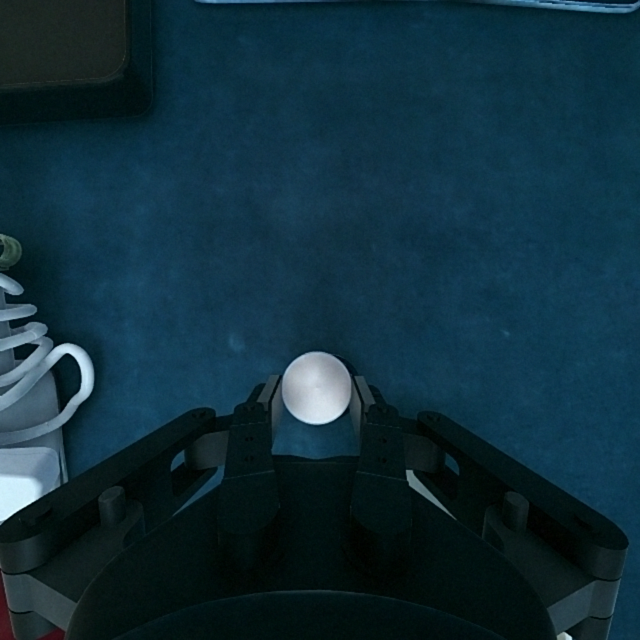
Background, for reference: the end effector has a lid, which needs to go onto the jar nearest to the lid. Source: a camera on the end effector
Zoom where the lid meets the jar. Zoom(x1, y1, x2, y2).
zoom(220, 290, 380, 450)
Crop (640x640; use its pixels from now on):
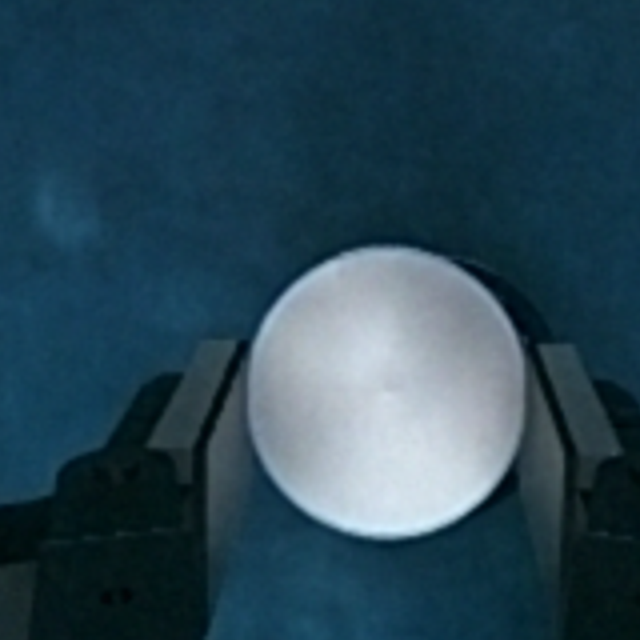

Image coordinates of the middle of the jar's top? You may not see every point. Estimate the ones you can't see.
(440, 399)

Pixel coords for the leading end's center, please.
(387, 379)

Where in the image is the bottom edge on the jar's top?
(441, 520)

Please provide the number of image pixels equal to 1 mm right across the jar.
6.5

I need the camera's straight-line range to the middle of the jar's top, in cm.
17.1 cm

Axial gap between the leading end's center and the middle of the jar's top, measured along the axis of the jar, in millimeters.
Can't tell exactly when looking along the axis: roughly 0 to 14 mm. A look from the side would settle it.

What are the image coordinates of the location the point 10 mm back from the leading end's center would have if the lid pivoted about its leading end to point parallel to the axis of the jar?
(386, 390)

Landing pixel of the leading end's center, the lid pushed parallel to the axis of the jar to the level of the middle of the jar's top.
(387, 375)

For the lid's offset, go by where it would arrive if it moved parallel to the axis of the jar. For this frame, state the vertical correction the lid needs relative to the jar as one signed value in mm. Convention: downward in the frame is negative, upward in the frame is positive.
-4 mm

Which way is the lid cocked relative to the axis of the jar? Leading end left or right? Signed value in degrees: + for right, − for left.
-1

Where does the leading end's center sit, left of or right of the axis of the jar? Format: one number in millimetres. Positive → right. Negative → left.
-8

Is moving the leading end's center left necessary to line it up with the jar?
no
